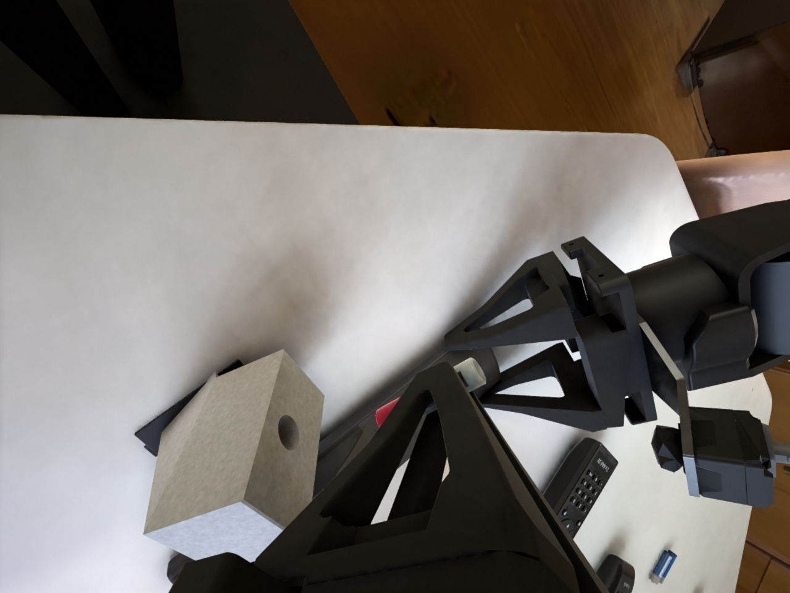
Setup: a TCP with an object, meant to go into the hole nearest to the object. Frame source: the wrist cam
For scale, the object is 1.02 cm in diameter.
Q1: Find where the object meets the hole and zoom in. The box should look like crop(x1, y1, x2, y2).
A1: crop(240, 360, 430, 550)
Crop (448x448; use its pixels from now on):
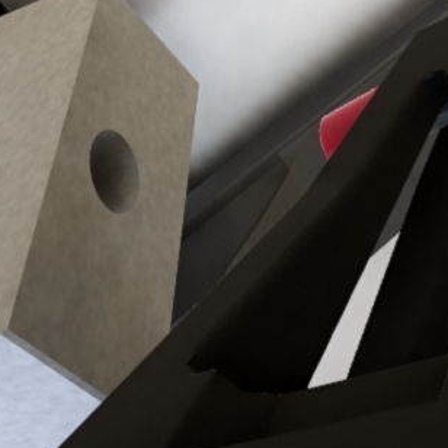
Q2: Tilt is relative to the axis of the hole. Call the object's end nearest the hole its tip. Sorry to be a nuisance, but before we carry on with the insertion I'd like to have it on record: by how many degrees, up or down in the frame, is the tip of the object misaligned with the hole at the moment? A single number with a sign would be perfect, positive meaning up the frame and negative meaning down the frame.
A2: -8°
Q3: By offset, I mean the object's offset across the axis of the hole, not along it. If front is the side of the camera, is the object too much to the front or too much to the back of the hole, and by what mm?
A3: Too much to the back, 7.1 mm.
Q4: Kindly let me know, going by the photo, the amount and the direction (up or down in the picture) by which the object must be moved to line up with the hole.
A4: Up, 8.6 mm
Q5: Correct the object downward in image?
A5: No
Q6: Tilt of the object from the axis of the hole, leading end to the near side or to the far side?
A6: Far side
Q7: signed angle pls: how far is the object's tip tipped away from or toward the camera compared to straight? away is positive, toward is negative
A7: +8°
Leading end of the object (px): x=331, y=149
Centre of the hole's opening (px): x=115, y=170
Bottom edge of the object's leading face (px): x=344, y=178
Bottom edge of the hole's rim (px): x=125, y=213
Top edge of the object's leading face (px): x=318, y=120
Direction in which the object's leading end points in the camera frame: [-0.80, 0.53, 0.28]
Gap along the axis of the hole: 34.9 mm
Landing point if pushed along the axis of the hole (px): x=150, y=214
